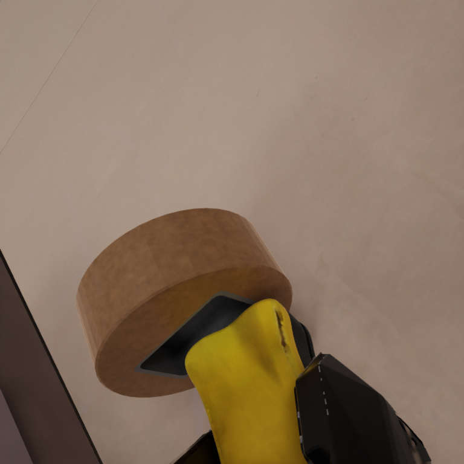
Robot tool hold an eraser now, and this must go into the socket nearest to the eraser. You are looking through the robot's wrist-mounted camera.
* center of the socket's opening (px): (200, 338)
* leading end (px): (241, 334)
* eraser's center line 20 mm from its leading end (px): (261, 384)
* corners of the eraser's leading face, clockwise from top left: (184, 346), (264, 292), (296, 322), (221, 371)
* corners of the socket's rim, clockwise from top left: (136, 368), (218, 293), (262, 308), (185, 376)
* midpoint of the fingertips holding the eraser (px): (263, 400)
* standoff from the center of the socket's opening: 4.3 mm
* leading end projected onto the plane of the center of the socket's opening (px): (236, 323)
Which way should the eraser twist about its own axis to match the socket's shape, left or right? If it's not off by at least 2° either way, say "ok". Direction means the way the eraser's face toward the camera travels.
left
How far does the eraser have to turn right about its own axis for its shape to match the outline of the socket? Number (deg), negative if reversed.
-11
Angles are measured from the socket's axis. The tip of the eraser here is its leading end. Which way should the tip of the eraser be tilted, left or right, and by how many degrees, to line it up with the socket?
Left, 5 degrees
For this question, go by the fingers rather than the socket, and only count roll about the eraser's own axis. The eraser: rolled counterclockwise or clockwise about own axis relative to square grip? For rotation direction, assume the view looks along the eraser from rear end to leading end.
clockwise
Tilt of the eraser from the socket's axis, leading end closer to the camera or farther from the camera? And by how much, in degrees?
10° farther
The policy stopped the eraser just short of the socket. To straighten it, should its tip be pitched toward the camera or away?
Its tip should be pitched toward the camera.
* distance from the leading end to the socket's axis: 12.9 mm
